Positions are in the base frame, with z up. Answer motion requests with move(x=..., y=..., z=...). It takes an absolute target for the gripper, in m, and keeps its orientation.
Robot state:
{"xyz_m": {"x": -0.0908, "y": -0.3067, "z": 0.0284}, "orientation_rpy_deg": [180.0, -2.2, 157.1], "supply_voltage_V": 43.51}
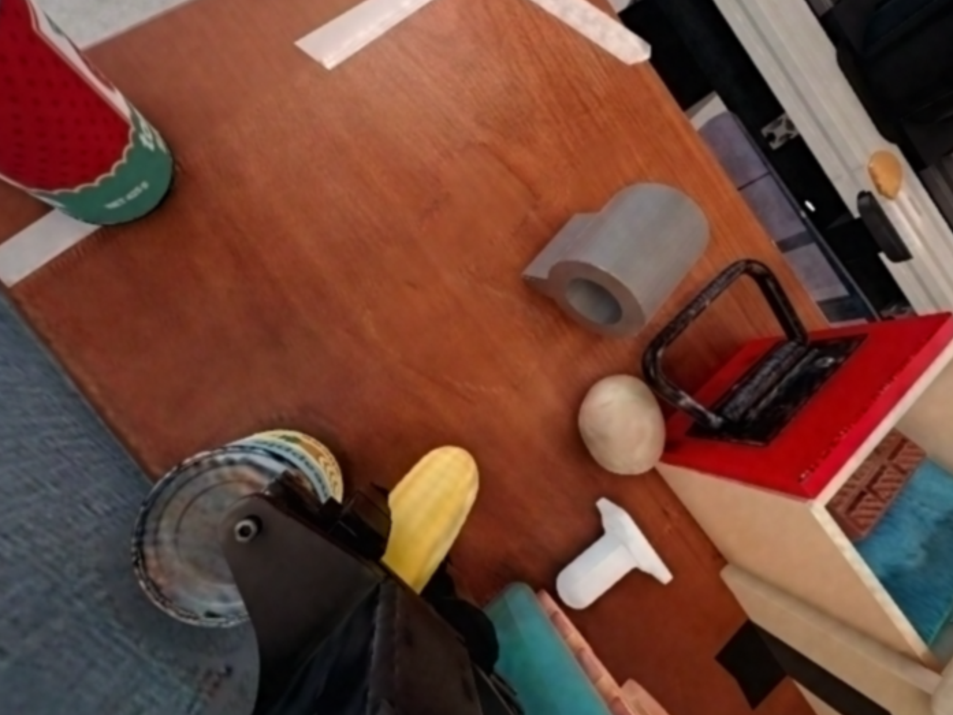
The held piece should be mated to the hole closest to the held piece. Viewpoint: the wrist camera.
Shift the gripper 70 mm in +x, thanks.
move(x=-0.0208, y=-0.3067, z=0.0284)
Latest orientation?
[180.0, -2.2, 157.1]
